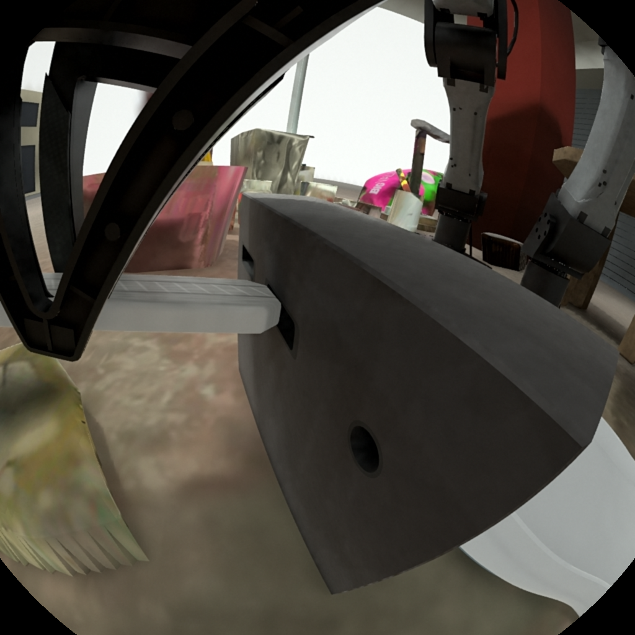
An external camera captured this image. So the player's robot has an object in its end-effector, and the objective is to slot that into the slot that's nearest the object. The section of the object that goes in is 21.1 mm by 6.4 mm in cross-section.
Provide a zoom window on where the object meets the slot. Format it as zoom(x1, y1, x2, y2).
zoom(120, 170, 370, 420)
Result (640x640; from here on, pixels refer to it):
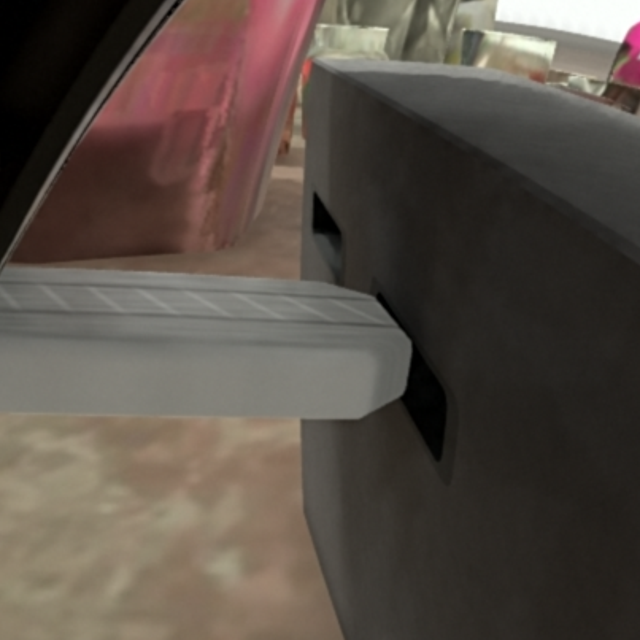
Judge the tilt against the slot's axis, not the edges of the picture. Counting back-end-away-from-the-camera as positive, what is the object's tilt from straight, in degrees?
-2.5 degrees
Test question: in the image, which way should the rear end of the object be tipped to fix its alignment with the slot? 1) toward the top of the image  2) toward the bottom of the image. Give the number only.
2
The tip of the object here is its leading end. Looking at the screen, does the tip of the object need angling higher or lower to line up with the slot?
Higher
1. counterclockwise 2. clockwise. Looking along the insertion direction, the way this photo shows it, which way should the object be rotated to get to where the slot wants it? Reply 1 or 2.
2
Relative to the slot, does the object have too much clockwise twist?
No.
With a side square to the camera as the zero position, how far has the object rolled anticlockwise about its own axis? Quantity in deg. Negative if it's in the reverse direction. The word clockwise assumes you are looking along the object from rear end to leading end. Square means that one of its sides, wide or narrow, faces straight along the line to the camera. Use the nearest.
-20.5
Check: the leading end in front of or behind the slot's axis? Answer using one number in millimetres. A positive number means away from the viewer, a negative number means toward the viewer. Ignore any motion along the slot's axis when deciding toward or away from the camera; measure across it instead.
2.0
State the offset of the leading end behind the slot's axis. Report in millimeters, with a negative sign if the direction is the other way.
2.0
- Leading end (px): (391,345)
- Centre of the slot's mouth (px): (404,368)
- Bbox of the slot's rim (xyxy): [373, 286, 448, 470]
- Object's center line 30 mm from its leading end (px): (72,332)
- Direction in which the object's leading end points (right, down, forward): [0.89, 0.03, 0.46]
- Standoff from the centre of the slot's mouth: 0.6 mm
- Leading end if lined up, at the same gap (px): (399,369)
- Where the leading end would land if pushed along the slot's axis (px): (396,344)
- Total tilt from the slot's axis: 7.2 degrees
